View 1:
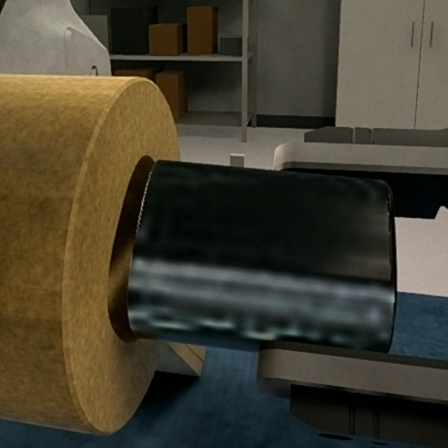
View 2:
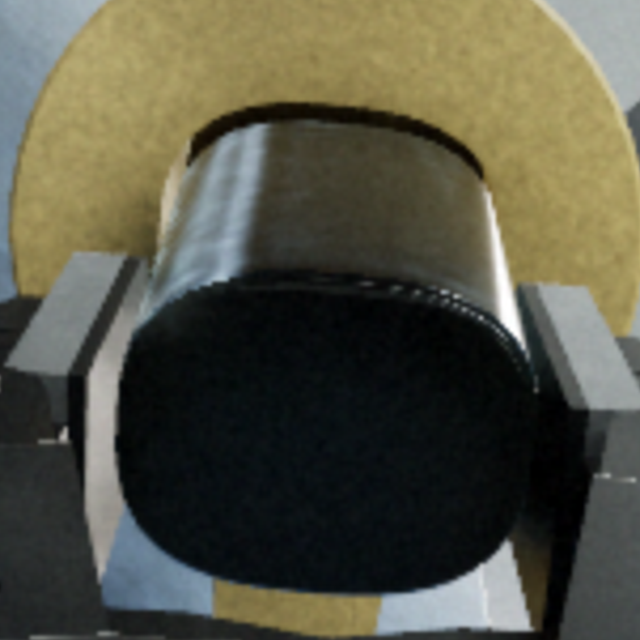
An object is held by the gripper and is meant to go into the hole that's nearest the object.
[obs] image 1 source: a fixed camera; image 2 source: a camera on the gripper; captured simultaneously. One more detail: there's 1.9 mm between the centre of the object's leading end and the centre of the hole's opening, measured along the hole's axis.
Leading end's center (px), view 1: x=149, y=246
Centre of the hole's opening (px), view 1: x=140, y=247
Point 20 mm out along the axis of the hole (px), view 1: x=230, y=256
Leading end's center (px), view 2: x=332, y=255
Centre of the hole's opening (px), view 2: x=328, y=249
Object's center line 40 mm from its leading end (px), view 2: x=328, y=400
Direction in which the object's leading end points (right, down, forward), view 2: [-0.03, -0.40, 0.92]
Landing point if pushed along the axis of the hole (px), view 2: x=333, y=251
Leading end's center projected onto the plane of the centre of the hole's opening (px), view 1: x=141, y=246
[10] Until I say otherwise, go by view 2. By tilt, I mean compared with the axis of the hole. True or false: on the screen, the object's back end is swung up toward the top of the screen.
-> False
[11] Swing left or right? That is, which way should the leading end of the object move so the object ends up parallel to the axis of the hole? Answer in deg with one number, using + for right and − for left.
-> 1
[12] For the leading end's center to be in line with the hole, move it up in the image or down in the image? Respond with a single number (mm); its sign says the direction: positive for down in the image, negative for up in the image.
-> -0.3
